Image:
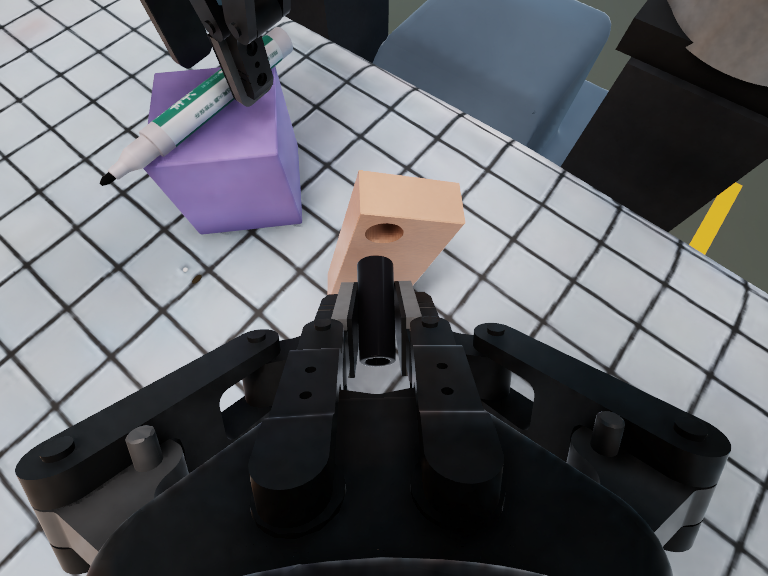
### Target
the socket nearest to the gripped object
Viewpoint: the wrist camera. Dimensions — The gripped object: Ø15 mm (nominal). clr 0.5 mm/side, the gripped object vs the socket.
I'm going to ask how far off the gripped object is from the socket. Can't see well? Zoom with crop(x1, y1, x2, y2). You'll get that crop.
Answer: crop(250, 210, 470, 430)
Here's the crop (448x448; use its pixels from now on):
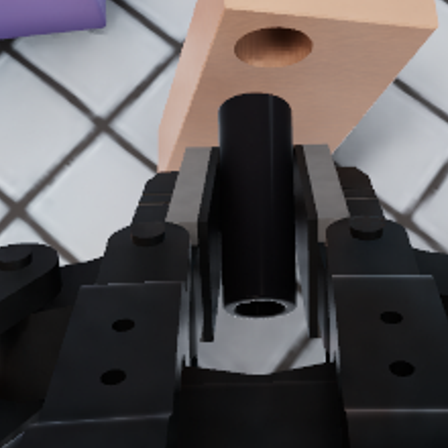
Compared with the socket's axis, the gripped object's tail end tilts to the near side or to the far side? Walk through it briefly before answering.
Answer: If it were straight, the gripped object would be seen about 64° from end-on
It's seen about 59° from end-on
Its tail end leans 64 - 59 = 5° to the near side, so its leading end points to the far side
Final answer: near side
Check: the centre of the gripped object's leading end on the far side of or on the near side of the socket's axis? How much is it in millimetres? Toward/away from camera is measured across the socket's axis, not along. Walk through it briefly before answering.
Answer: Leading end at (254, 111), socket at (273, 48)
Gap along the axis ≈ 12.0 mm
Pushed straight in, it lands at (252, 59)
Its miss has a component of 10.1 px to the far side
Scale that way ≈ 2.43 px/mm
Offset = 10.1 / 2.43 = 4.2 mm
Final answer: far side, 4.2 mm
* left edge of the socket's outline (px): (233, 50)
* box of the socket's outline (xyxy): [234, 27, 312, 67]
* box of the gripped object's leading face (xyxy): [217, 91, 292, 129]
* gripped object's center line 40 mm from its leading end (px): (259, 302)
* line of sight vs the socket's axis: 60°
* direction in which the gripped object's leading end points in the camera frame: [-0.03, -0.88, 0.47]
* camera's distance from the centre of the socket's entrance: 16.1 cm
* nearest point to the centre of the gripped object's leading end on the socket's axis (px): (276, 101)
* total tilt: 6°
